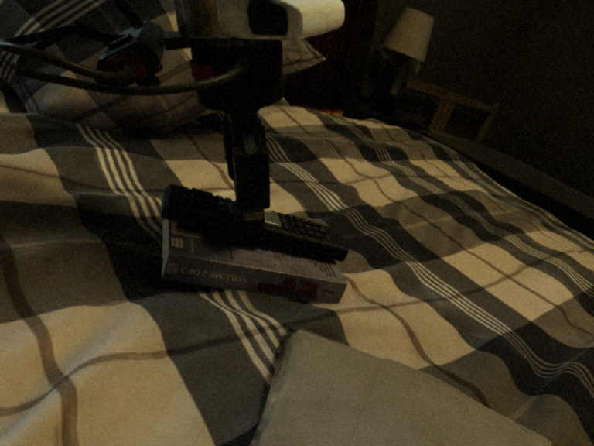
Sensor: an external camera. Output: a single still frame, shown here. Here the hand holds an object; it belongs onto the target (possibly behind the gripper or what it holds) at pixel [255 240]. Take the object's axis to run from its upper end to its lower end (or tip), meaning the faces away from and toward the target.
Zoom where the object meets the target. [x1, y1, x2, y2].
[120, 70, 470, 420]
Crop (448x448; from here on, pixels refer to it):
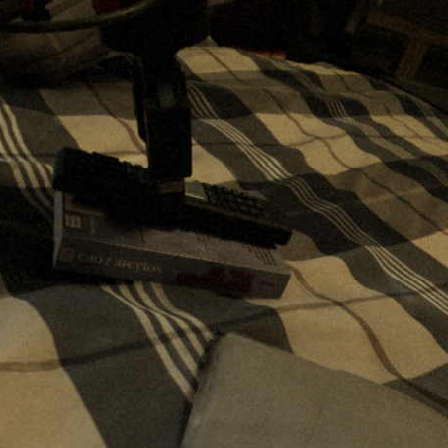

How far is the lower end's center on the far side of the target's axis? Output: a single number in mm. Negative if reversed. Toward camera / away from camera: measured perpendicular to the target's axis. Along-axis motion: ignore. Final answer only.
6.7

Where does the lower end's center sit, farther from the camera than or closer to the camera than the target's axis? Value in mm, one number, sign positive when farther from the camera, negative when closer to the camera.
6.7

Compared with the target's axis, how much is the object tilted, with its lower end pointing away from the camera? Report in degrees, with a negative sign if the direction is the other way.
0

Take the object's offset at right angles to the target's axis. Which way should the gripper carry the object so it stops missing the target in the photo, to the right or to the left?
It should carry it to the right.

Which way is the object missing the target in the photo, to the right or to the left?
It's missing it to the left.

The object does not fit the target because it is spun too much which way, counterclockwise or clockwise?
clockwise

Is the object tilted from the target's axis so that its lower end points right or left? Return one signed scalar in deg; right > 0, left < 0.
-2

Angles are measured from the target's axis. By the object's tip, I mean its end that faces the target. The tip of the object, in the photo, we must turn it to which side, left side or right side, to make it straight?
right

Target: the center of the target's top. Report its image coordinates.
[173, 218]

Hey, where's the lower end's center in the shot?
[172, 208]

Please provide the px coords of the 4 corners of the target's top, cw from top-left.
[61, 166], [253, 206], [292, 274], [62, 235]

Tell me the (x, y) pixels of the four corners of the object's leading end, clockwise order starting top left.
[55, 168], [269, 222], [282, 247], [53, 192]

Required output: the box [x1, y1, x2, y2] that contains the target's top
[61, 166, 292, 274]

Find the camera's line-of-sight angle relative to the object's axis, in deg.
65°

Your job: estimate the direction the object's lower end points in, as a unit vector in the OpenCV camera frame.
[-0.36, 0.85, 0.37]

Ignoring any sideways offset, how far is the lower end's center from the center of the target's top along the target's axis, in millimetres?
4.8 mm

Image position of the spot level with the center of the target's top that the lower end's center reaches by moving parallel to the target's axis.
[170, 214]

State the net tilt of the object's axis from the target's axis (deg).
2°
